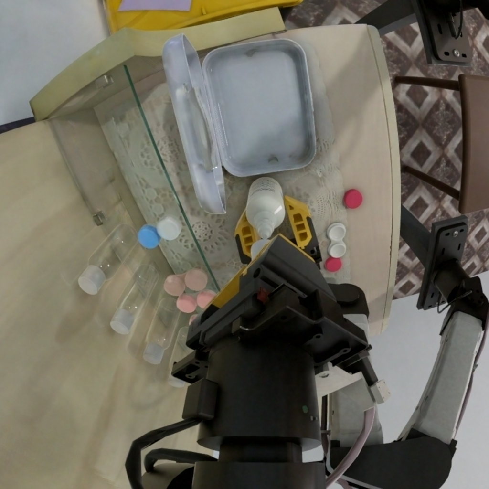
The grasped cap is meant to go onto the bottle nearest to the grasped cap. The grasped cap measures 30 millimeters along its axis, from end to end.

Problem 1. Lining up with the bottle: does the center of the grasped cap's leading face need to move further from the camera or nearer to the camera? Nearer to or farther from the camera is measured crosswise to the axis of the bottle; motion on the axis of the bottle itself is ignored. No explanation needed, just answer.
nearer
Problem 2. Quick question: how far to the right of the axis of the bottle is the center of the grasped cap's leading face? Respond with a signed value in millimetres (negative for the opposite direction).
0
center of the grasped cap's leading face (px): (264, 250)
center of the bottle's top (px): (265, 236)
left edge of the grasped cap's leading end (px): (250, 250)
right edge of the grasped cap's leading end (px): (278, 250)
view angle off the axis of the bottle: 31.5°
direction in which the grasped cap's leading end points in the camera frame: [0.05, -0.55, 0.83]
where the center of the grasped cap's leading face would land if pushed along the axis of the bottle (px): (264, 238)
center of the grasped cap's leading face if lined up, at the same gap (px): (265, 248)
